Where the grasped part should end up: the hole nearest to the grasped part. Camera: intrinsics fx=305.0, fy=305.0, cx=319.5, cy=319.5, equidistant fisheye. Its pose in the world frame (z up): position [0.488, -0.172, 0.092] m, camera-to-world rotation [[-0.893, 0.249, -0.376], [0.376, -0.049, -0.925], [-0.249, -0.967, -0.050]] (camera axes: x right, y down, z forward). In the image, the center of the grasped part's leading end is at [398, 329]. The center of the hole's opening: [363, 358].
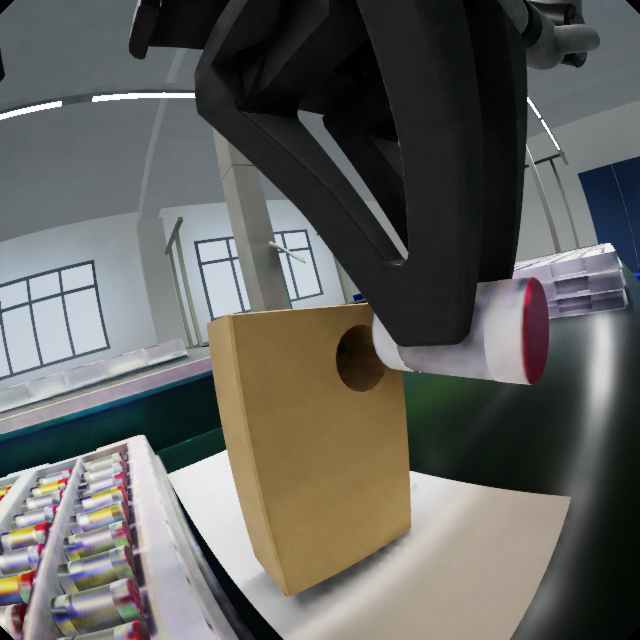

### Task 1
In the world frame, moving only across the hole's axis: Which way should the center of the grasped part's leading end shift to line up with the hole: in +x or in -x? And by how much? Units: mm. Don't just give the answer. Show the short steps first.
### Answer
Move down in the image ≈ 7.0 mm, along [0.25, 0.05, -0.97]
Move away from the camera ≈ 3.3 mm, along [-0.95, -0.18, -0.26]
x: 7.0 × 0.25 + 3.3 × -0.95 = -1.4 mm
Answer: -x, 1.4 mm
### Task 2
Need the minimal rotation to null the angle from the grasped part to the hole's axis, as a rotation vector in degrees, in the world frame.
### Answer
[5, 1, -1]
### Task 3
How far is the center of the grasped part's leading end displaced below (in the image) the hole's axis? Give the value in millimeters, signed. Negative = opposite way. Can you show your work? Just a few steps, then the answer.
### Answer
Leading end at [398, 329], hole at [363, 358]
Gap along the axis ≈ 17.2 mm
Pushed straight in, it lands at [353, 334]
Its miss has a component of 24.5 px up in the image
Scale that way ≈ 3.51 px/mm
Offset = 24.5 / 3.51 = 7.0 mm
Answer: -7.0
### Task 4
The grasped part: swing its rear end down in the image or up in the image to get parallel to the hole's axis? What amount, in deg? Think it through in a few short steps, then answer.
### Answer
Leading end at [398, 329]
30 mm back along its center line: [520, 330]
If it were straight, that would be at [517, 317]
The difference has a component of 13.6 px down in the image
At about 5.62 px/mm, that's 13.6 / 5.62 = 2.4 mm
Its rear end leans asin(2.4 / 30) = 5° that way, so its leading end points up in the image
Answer: Up, 5 degrees
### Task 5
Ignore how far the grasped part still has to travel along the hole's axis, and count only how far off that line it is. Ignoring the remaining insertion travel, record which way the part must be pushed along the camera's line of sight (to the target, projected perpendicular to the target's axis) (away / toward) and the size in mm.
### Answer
Away, 3.3 mm
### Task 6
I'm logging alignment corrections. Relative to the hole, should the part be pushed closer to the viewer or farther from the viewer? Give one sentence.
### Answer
It should be pushed farther from the viewer.
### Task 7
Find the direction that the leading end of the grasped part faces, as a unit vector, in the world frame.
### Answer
[0.21, -0.97, 0.09]
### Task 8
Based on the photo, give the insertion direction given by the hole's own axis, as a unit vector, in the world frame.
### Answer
[0.19, -0.98, 0.00]
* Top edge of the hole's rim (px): [361, 324]
